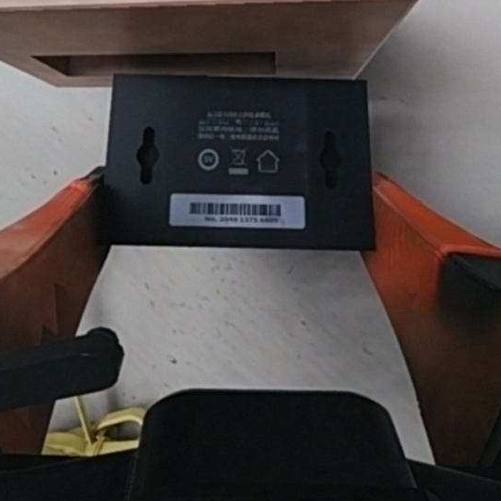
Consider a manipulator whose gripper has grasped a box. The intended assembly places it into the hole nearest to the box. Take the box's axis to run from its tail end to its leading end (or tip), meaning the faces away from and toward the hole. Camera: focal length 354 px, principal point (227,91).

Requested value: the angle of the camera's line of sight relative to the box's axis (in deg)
78 degrees

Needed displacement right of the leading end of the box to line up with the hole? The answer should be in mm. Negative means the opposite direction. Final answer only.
-28.5

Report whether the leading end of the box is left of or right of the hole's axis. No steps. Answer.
right

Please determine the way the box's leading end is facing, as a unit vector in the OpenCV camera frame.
[0.02, -0.98, 0.19]

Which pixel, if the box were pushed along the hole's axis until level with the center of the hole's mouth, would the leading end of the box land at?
(239,68)

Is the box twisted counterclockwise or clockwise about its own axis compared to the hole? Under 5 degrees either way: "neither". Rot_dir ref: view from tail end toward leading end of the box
clockwise

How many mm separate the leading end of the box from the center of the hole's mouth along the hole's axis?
5.8 mm

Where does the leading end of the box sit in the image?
(238,84)

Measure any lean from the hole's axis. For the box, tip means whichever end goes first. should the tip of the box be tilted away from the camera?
yes

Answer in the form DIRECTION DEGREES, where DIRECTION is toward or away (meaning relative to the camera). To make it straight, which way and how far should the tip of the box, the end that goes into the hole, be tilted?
away 4

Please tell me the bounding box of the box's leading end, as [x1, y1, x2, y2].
[113, 73, 366, 92]

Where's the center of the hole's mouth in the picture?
(159,65)
